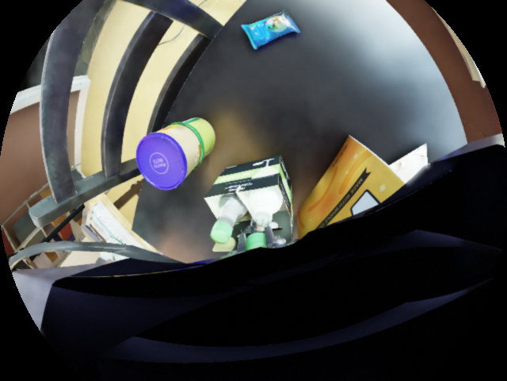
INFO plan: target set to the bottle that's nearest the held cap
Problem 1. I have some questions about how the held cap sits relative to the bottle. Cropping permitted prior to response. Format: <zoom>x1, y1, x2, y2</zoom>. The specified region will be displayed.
<zoom>200, 180, 300, 280</zoom>
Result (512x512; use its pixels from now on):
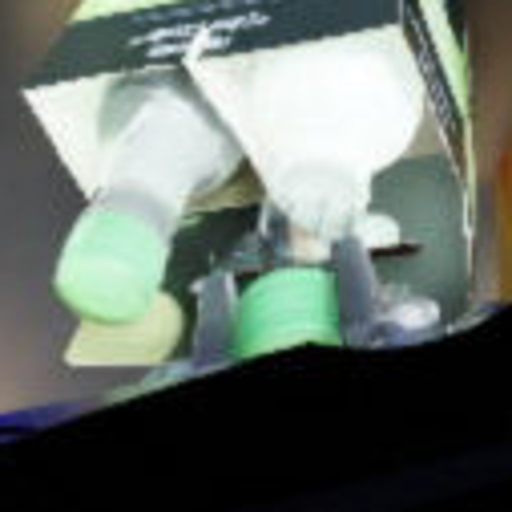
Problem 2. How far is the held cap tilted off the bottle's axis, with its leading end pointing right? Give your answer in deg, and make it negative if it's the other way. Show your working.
Leading end at (296, 305)
10 mm back along its center line: (299, 340)
If it were straight, that would be at (289, 339)
The difference has a component of 10.1 px right
At about 4.76 px/mm, that's 10.1 / 4.76 = 2.1 mm
Its back end leans asin(2.1 / 10) = 12° that way, so its leading end points left
Final answer: -12
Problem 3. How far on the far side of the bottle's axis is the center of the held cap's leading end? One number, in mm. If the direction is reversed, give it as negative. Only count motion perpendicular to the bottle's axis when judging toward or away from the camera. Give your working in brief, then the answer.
Leading end at (296, 305), bottle at (304, 268)
Gap along the axis ≈ 9.2 mm
Pushed straight on, it lands at (302, 276)
Its miss has a component of 8.4 px away from the camera
Scale that way ≈ 3.12 px/mm
Offset = 8.4 / 3.12 = 2.7 mm
Final answer: 2.7
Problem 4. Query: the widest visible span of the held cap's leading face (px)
118 px
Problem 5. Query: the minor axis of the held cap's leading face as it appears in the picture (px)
78 px
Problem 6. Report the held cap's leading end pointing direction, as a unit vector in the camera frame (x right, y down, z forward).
[-0.05, -0.52, 0.86]
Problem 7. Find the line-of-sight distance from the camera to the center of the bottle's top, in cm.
20.3 cm
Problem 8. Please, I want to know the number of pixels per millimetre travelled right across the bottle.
4.5
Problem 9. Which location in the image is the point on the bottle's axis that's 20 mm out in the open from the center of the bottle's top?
(290, 334)
